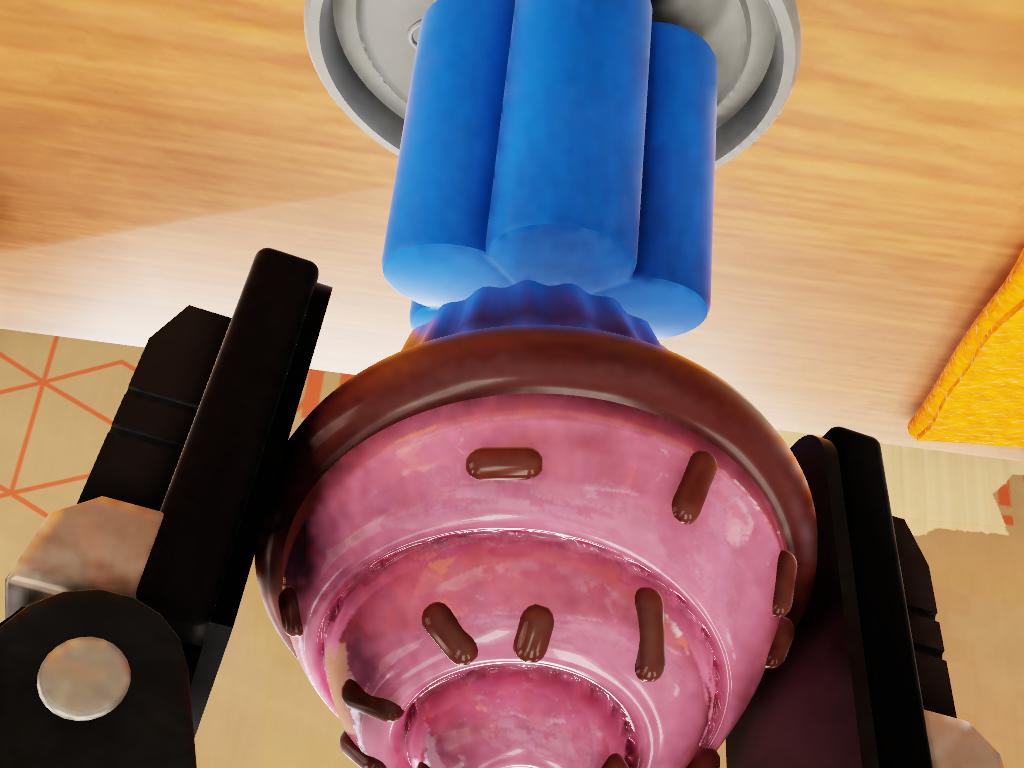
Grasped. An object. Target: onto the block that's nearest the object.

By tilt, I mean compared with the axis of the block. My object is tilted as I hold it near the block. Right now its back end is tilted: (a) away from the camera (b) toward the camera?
b

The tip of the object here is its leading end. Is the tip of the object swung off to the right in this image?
No.

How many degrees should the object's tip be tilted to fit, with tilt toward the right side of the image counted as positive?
3.6°

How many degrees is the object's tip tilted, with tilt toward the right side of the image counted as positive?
-3.6°
